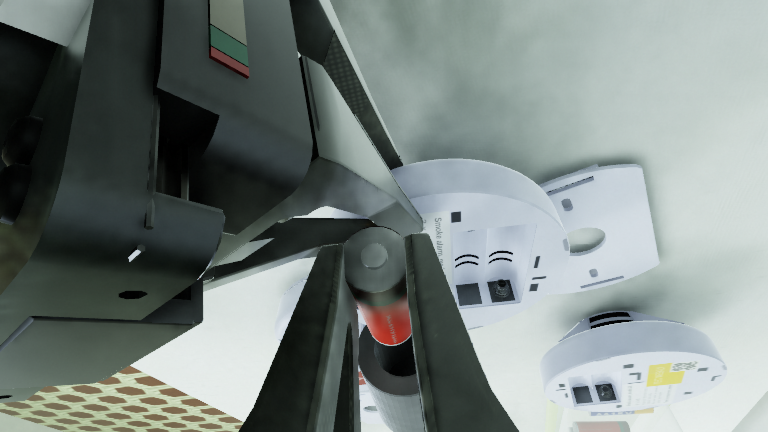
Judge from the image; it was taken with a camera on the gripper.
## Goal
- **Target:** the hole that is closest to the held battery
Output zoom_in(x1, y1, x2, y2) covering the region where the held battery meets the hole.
zoom_in(270, 160, 500, 390)
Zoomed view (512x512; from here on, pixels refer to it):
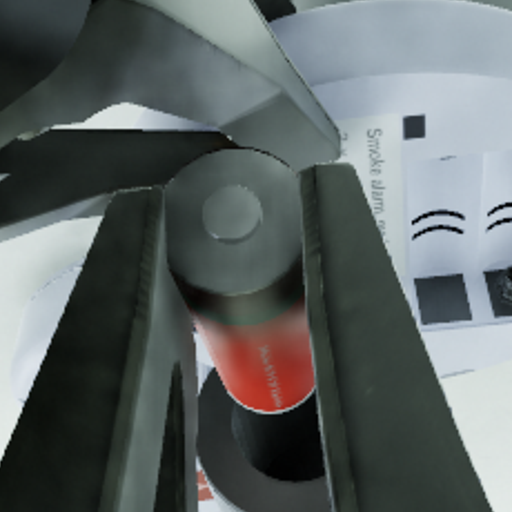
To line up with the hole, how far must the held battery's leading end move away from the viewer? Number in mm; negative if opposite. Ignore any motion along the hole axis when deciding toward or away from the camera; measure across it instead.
-4.5
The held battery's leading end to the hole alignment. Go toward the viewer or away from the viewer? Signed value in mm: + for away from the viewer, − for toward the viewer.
-4.5
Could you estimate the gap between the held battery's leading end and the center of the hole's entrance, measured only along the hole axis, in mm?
8.4
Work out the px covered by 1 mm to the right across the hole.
7.3
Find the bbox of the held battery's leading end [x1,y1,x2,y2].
[218, 309, 323, 414]
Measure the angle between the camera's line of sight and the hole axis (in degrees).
25
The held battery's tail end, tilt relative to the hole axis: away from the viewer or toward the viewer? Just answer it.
Toward
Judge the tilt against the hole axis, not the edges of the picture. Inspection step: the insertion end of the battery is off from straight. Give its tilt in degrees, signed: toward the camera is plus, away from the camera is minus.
-14°
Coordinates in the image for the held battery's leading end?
(270, 360)
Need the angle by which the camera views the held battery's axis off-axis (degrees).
15
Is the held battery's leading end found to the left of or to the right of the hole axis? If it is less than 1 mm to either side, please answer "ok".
Left
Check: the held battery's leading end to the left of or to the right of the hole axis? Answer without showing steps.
Left
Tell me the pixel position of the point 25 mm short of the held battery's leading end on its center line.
(255, 302)
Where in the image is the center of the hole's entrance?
(296, 416)
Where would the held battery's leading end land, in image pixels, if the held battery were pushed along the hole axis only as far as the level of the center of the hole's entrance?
(277, 389)
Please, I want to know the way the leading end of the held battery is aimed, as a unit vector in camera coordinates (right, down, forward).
[0.08, 0.48, 0.87]
